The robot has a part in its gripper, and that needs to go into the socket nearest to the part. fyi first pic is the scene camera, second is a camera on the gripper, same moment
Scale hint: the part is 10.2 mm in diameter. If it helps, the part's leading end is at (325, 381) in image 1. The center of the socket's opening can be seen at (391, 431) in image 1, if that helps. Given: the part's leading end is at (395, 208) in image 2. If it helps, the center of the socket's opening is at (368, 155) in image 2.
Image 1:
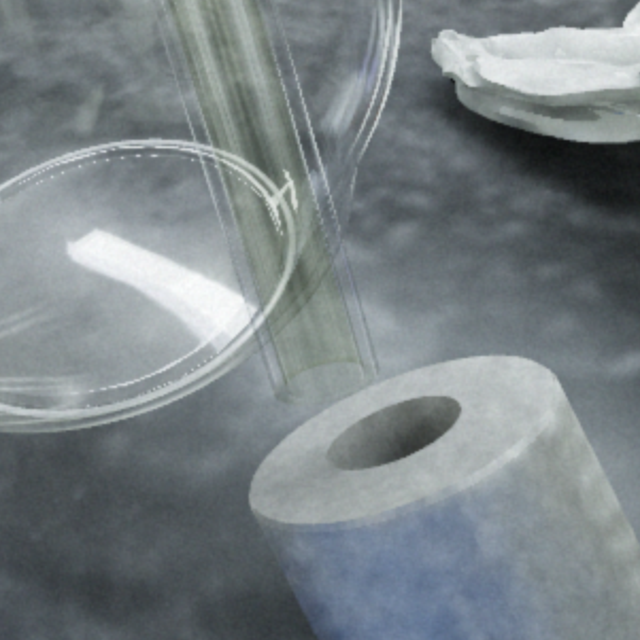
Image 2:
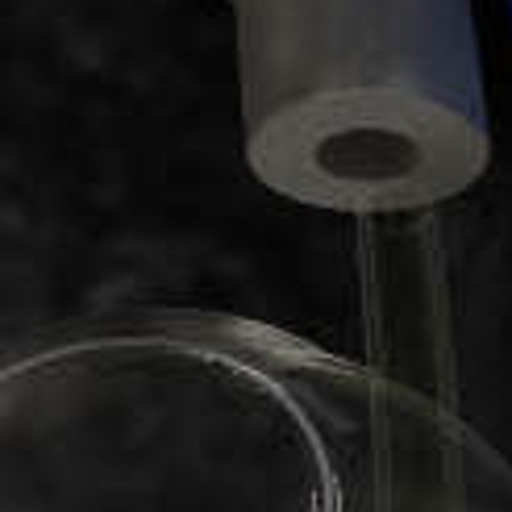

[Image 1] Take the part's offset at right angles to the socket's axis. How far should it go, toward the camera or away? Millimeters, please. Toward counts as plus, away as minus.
-1.0 mm
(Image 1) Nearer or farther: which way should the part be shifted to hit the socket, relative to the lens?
Farther
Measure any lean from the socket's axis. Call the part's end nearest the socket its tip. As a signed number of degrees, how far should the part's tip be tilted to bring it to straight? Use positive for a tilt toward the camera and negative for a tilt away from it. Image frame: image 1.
+8°
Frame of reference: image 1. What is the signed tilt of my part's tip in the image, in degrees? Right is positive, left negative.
-10°
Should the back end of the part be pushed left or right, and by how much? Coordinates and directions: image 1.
Left, 10°
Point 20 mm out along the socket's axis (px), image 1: (298, 245)
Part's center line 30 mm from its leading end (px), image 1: (234, 75)
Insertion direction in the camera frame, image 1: [0.45, 0.89, 0.02]
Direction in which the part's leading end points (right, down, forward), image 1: [0.31, 0.94, 0.17]
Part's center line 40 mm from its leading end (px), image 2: (416, 449)
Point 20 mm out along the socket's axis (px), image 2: (379, 283)
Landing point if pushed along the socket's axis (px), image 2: (391, 163)
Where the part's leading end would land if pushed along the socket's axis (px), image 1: (360, 449)
